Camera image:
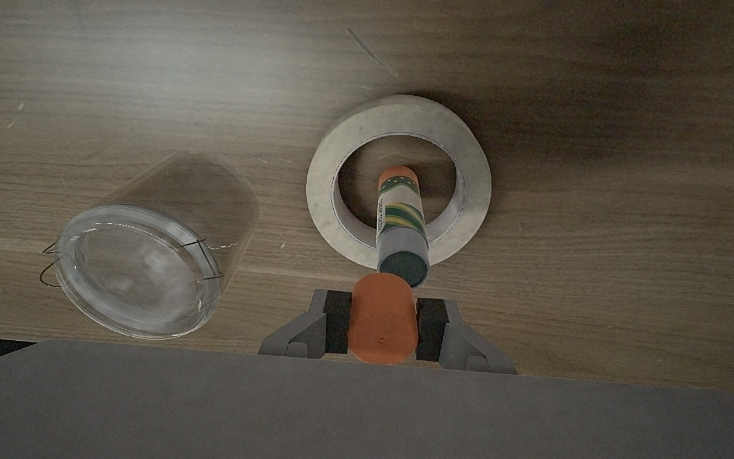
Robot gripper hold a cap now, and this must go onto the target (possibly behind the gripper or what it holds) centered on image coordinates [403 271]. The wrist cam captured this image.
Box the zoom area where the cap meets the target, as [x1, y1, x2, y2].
[280, 210, 430, 360]
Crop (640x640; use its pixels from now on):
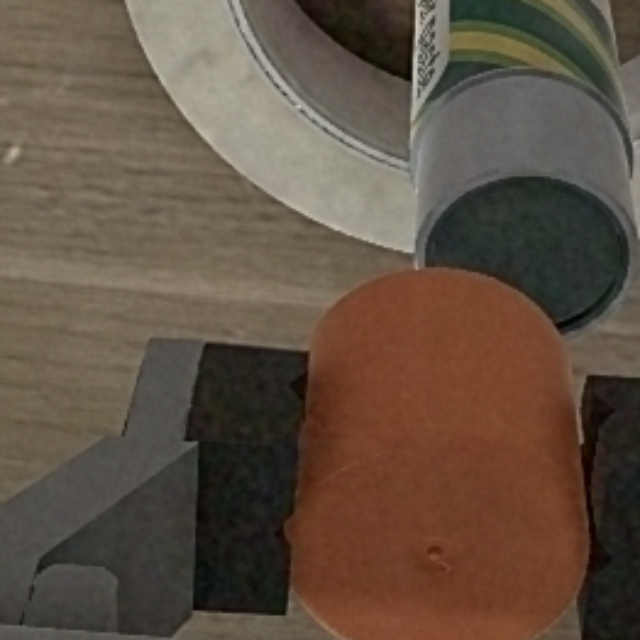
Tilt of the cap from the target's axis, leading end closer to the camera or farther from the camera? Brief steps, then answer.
Leading end at (435, 381)
20 mm back along its center line: (434, 523)
If it were straight, that would be at (432, 534)
The difference has a component of 10.6 px closer to the camera
At about 8.3 px/mm, that's 10.6 / 8.3 = 1.3 mm
Its back end leans asin(1.3 / 20) = 4° that way, so its leading end points farther from the camera
=> Farther
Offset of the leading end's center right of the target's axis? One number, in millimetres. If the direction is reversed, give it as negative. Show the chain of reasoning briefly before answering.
Leading end at (435, 381), target at (526, 261)
Gap along the axis ≈ 20.0 mm
Pushed straight on, it lands at (437, 257)
Its miss has a component of 89.1 px left
Scale that way ≈ 9.27 px/mm
Offset = 89.1 / 9.27 = 9.6 mm
=> -9.6
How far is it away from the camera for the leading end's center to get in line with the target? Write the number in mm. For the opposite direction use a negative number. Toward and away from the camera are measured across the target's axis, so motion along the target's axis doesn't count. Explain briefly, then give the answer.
Leading end at (435, 381), target at (526, 261)
Gap along the axis ≈ 20.0 mm
Pushed straight on, it lands at (437, 257)
Its miss has a component of 5.0 px closer to the camera
Scale that way ≈ 7.47 px/mm
Offset = 5.0 / 7.47 = 0.7 mm
=> 0.7
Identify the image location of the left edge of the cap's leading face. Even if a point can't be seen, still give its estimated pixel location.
(300, 383)
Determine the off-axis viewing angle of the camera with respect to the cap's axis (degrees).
37°
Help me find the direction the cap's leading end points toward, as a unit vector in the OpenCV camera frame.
[0.04, -0.46, 0.89]
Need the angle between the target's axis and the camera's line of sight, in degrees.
37°
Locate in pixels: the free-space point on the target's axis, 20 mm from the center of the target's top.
(534, 385)
